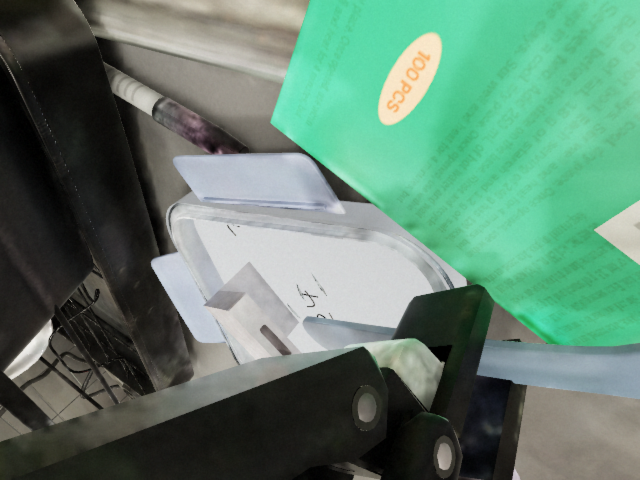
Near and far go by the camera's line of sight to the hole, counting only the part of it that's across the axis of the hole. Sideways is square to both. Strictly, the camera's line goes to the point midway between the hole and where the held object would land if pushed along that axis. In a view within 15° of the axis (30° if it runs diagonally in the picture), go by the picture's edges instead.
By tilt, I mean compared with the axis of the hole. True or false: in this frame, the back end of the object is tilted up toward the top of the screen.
True

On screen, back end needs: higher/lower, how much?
Lower, 4°

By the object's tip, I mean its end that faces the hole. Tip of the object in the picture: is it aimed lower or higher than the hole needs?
lower

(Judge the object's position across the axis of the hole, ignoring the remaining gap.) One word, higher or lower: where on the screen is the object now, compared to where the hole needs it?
higher

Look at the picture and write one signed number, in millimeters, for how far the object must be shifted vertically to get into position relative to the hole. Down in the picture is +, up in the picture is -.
+7 mm

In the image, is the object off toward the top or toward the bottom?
Top

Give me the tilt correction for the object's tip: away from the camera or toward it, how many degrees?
Away from the camera, 6°

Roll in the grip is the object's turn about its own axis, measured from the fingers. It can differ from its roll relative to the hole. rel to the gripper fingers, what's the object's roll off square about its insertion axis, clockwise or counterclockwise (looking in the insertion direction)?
counterclockwise

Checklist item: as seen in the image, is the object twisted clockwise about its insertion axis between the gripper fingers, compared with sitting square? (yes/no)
No

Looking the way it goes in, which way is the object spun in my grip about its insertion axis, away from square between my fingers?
Counterclockwise
